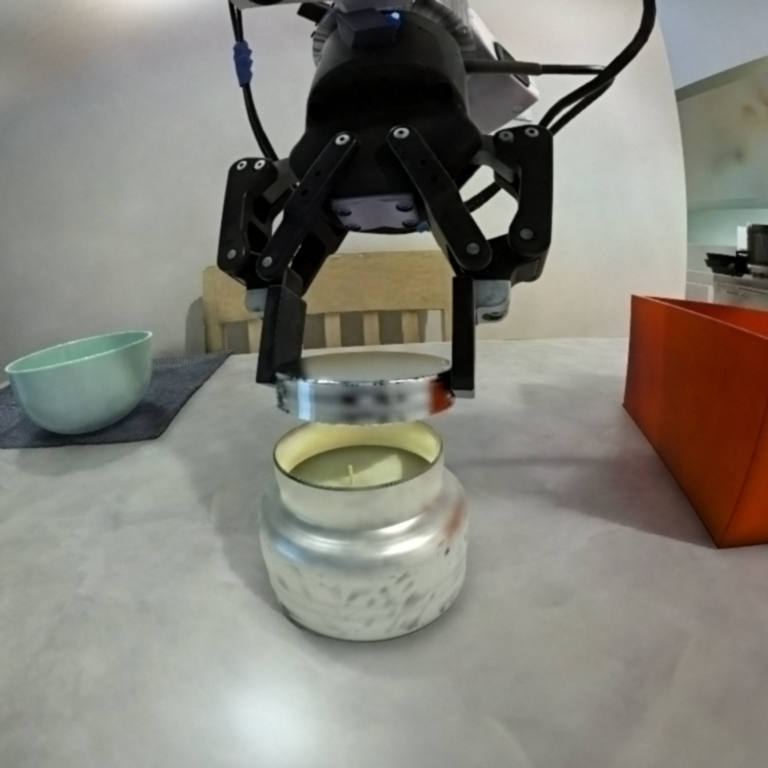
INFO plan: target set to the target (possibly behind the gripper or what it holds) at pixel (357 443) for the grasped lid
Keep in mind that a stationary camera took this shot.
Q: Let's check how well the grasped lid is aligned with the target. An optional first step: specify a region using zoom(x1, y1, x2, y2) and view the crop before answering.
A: zoom(160, 260, 530, 630)
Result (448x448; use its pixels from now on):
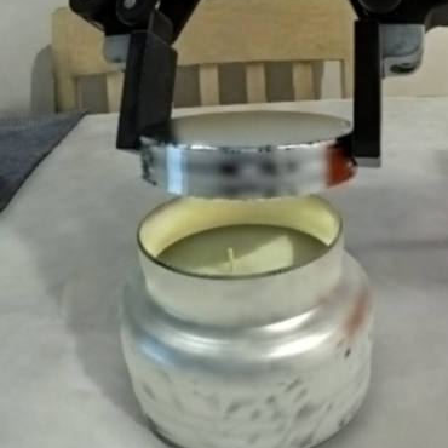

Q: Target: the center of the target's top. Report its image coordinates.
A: (239, 222)

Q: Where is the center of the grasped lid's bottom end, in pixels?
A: (249, 167)

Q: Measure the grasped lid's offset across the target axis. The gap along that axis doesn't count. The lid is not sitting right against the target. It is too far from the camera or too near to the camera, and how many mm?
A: Too far from the camera, by 10 mm.

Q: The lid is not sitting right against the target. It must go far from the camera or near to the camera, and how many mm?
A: Near to the camera, by 10 mm.

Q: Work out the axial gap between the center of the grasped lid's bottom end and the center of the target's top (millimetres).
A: 13

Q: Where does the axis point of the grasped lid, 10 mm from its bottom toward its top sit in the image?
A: (248, 134)

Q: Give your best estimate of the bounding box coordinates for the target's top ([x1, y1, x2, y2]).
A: [135, 184, 343, 277]

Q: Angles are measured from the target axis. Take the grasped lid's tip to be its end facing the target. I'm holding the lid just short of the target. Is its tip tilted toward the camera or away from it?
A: Toward the camera.

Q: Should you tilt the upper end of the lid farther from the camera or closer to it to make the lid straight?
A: closer

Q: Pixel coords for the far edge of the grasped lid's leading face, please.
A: (246, 145)

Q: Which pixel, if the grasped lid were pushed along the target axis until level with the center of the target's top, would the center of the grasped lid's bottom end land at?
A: (251, 207)
